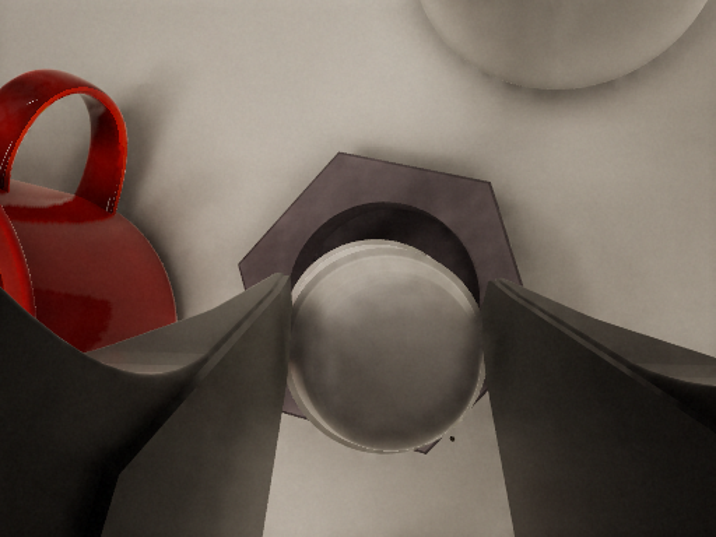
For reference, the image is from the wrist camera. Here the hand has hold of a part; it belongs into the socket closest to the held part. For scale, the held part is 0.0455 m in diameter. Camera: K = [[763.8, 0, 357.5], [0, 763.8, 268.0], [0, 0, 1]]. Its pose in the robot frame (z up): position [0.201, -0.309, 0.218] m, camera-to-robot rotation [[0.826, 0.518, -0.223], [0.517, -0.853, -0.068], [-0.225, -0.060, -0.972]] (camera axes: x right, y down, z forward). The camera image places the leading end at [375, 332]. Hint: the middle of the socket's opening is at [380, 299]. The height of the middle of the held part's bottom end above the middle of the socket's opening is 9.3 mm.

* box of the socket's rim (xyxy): [287, 202, 479, 397]
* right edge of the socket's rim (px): [479, 298]
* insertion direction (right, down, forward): [0.23, 0.06, 0.97]
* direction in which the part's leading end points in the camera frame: [-0.01, 0.02, 1.00]
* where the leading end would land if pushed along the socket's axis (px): [382, 331]
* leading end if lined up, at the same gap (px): [373, 298]
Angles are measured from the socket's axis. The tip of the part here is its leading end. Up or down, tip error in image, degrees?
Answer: Up 3°
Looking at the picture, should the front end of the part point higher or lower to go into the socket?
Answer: lower
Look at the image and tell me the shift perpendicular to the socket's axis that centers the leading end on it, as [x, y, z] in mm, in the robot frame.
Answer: [-4.9, 6.9, 0.0]
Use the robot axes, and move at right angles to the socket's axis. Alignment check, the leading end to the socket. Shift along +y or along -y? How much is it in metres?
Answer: +y, 0.007 m
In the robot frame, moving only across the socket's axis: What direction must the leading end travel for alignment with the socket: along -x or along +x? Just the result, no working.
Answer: -x
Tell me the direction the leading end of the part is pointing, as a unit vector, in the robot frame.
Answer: [-0.23, -0.09, -0.97]
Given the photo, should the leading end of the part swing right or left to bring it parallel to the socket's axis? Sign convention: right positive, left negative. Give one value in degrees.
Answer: 14
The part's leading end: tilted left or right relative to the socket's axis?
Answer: left
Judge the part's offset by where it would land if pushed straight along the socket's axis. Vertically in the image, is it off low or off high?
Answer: Low
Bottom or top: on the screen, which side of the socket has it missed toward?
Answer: bottom
